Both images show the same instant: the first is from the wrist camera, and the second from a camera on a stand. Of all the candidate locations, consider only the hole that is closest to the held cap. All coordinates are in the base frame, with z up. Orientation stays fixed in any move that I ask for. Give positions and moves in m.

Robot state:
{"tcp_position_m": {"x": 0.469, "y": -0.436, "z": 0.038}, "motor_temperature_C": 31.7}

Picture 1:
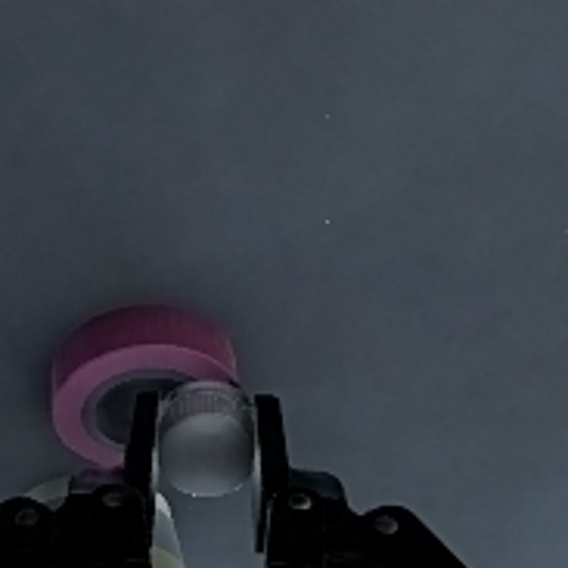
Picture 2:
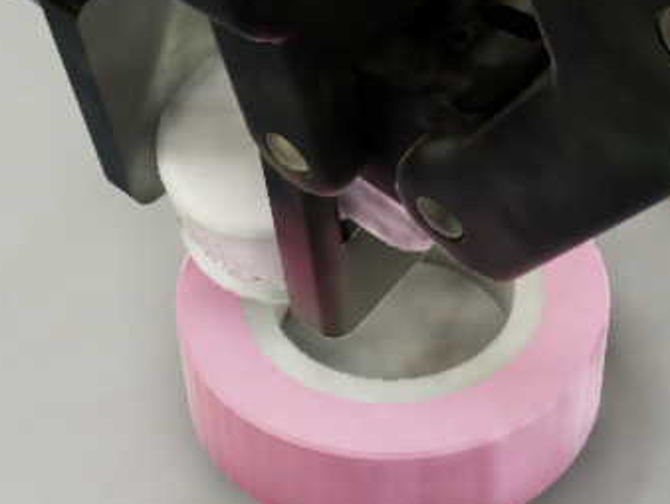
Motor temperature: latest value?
31.7 C
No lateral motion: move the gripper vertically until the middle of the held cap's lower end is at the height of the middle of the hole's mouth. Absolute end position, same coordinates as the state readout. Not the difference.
{"x": 0.469, "y": -0.436, "z": 0.033}
